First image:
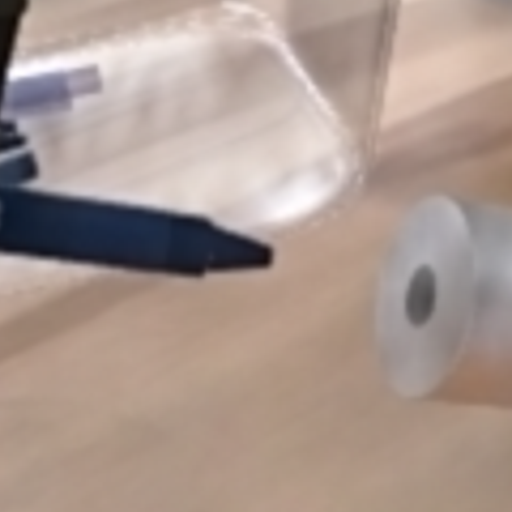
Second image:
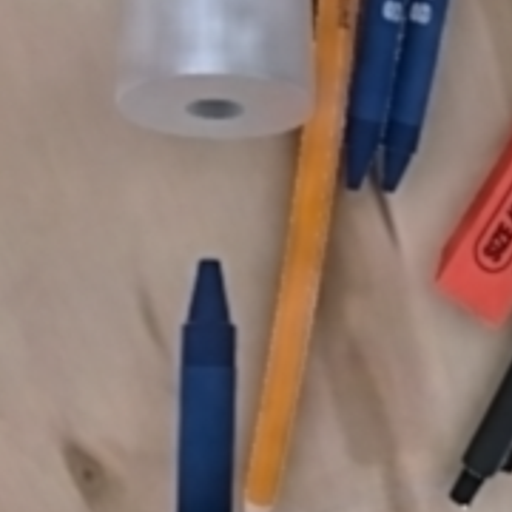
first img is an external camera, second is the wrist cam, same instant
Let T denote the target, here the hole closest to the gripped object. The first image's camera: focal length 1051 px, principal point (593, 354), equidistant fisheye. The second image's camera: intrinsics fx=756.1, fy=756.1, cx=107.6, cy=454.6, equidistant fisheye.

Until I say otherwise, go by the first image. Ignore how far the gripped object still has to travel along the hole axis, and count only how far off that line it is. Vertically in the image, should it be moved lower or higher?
Lower
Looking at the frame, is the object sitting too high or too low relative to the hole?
Too high
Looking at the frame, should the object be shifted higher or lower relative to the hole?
Lower
